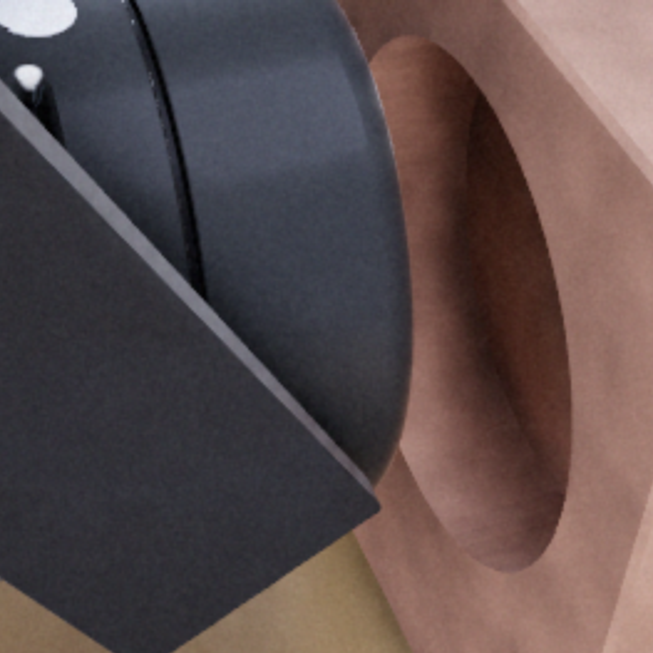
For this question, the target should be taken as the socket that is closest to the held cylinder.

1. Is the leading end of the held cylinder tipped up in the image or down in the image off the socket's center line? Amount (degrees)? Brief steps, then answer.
Leading end at (325, 234)
10 mm back along its center line: (230, 247)
If it were straight, that would be at (231, 253)
The difference has a component of 5.6 px up in the image
At about 10.18 px/mm, that's 5.6 / 10.18 = 0.6 mm
Its back end leans asin(0.6 / 10) = 3° that way, so its leading end points down in the image
So: 3° down
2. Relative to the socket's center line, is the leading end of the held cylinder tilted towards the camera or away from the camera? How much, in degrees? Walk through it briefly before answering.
Leading end at (325, 234)
10 mm back along its center line: (230, 247)
If it were straight, that would be at (231, 253)
The difference has a component of 0.2 px away from the camera
At about 2.42 px/mm, that's 0.2 / 2.42 = 0.1 mm
Its back end leans asin(0.1 / 10) = 1° that way, so its leading end points towards the camera
So: 1° towards
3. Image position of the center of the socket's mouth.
(444, 311)
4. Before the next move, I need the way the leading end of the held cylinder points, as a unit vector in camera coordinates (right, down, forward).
[0.93, -0.17, 0.32]
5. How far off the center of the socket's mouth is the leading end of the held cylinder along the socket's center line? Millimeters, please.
10.8 mm
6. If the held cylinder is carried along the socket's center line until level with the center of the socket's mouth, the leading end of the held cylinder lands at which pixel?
(423, 215)
